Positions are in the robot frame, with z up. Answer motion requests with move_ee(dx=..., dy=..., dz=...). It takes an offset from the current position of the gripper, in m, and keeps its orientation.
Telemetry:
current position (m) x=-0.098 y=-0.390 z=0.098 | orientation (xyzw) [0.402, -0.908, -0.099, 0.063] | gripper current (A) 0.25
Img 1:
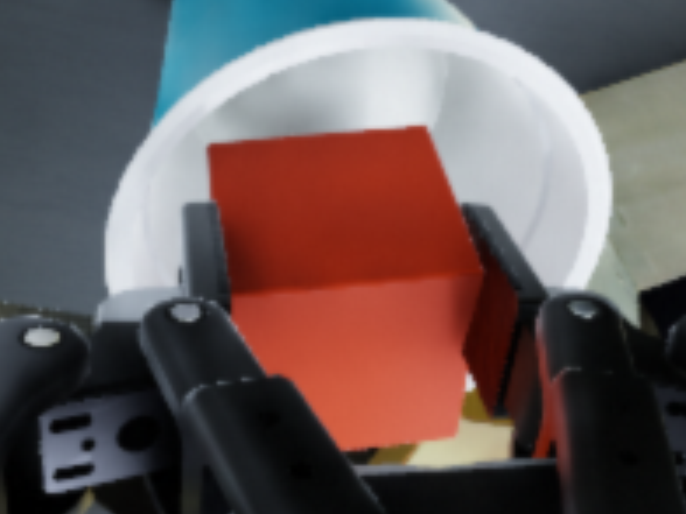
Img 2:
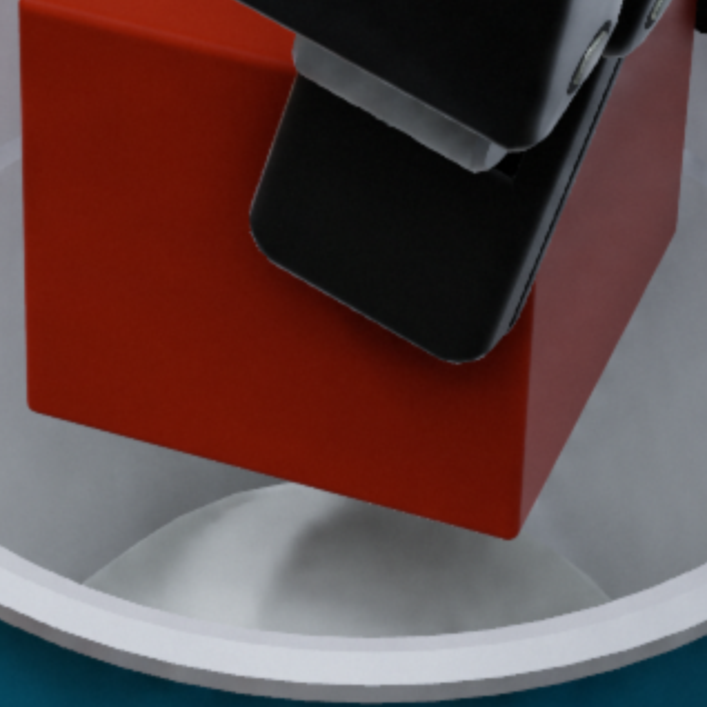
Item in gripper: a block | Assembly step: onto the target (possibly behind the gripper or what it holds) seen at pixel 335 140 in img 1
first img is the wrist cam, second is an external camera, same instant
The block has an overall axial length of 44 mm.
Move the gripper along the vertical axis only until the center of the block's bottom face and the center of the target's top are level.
move_ee(dx=0.000, dy=0.000, dz=-0.024)
